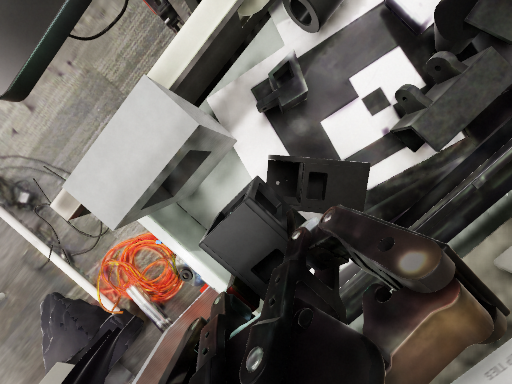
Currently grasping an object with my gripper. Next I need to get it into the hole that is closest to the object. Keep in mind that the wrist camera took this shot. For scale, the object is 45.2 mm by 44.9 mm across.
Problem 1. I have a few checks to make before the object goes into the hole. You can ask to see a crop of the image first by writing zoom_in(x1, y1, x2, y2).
zoom_in(100, 50, 310, 260)
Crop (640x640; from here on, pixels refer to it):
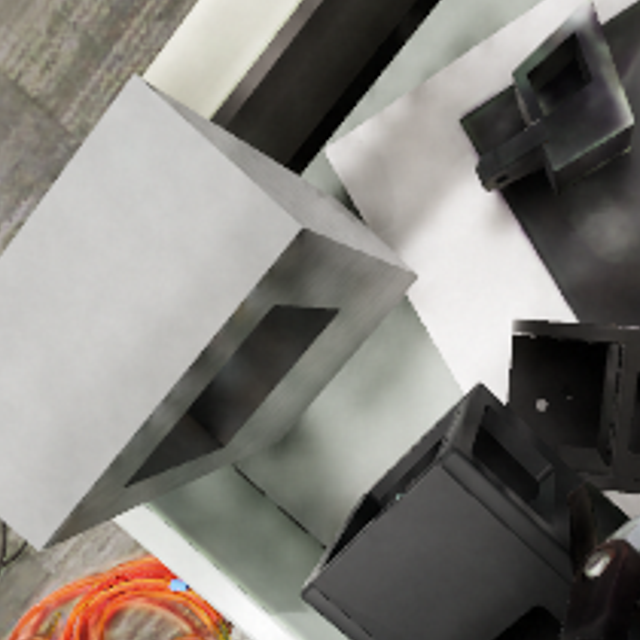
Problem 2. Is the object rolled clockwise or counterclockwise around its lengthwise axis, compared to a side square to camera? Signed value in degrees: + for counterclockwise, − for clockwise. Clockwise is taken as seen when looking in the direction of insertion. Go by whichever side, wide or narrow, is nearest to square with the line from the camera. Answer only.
25
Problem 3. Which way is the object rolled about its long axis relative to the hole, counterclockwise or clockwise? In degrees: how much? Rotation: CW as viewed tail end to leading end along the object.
counterclockwise, 9°
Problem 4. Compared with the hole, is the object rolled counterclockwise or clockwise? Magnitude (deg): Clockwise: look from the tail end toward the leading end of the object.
counterclockwise, 9°
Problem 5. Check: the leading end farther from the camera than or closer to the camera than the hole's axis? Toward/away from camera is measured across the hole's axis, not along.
closer
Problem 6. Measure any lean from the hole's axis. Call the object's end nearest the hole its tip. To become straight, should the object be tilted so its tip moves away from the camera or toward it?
It should be tilted so its tip moves away from the camera.
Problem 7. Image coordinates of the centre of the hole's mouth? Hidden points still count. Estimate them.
[245, 388]
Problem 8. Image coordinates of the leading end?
[396, 477]
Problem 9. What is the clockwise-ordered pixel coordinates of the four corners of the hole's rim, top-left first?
[273, 304], [341, 309], [225, 447], [121, 488]
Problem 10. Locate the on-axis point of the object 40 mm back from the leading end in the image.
[528, 598]
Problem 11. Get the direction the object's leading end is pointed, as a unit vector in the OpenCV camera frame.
[-0.72, -0.68, -0.15]
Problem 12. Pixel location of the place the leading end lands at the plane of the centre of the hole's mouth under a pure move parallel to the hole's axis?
[261, 356]
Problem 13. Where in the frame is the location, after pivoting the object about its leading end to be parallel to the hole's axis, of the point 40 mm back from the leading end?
[534, 601]
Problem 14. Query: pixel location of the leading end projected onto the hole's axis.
[373, 502]
